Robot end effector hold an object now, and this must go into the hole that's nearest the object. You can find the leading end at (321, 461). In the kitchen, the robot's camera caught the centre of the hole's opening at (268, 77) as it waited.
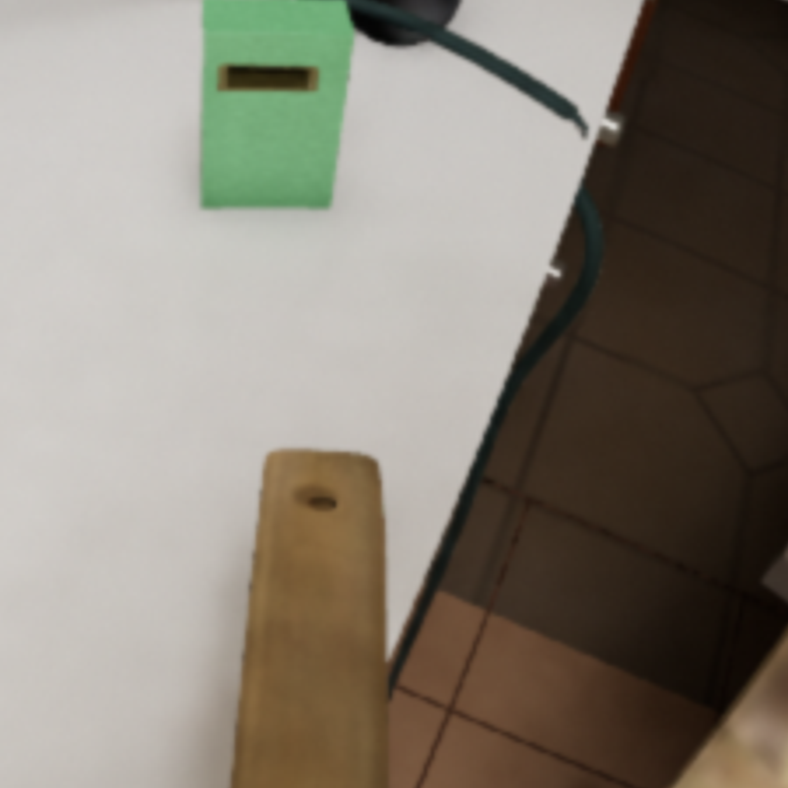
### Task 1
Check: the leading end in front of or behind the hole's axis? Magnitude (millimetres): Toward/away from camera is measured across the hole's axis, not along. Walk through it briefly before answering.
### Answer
Leading end at (321, 461), hole at (268, 77)
Gap along the axis ≈ 153.4 mm
Pushed straight in, it lands at (269, 68)
Its miss has a component of 8.9 px toward the viewer
Scale that way ≈ 2.53 px/mm
Offset = 8.9 / 2.53 = 3.5 mm
Final answer: in front, 3.5 mm
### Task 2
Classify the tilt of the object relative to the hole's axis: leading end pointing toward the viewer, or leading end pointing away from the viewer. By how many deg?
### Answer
away, 27°
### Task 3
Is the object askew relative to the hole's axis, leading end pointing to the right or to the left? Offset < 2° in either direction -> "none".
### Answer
right
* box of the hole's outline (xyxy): [226, 66, 310, 89]
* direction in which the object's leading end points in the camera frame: [0.09, -0.55, 0.83]
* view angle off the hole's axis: 34°
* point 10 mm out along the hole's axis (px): (270, 95)
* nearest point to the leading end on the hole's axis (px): (319, 470)
